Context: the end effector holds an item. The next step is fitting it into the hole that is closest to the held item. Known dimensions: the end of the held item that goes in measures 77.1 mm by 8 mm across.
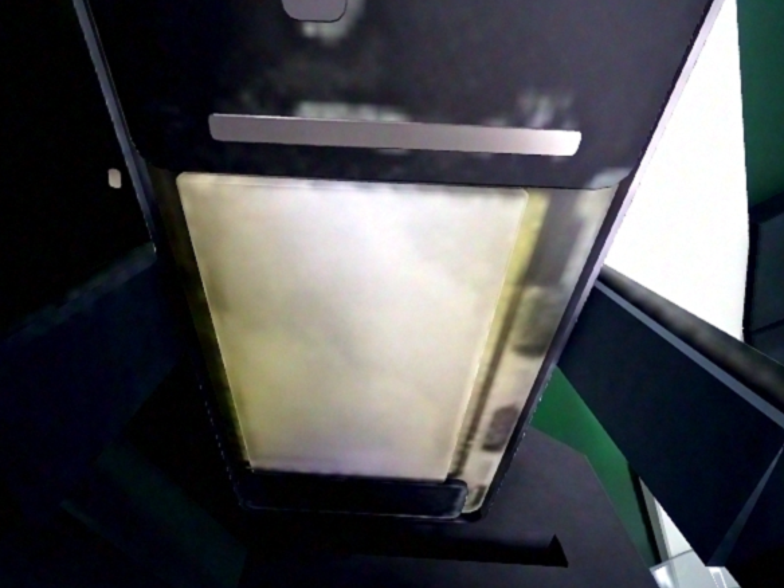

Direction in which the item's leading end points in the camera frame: [-0.04, 0.83, 0.55]
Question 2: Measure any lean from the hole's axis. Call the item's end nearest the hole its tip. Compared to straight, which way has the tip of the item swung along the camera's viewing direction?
Away from the camera
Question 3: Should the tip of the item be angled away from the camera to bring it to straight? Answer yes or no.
no
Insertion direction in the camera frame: [-0.05, 0.89, 0.45]
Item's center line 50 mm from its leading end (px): [367, 408]
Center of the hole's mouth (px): [447, 542]
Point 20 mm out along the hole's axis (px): [456, 507]
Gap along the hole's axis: 17.3 mm
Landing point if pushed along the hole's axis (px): [360, 535]
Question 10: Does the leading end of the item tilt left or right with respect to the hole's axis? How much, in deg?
Left, 1°
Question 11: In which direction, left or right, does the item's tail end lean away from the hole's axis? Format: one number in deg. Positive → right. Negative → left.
+1
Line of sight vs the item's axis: 24°
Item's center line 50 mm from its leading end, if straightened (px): [370, 390]
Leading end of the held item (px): [362, 505]
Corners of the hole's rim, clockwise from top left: [334, 519], [556, 533], [569, 567], [330, 552]
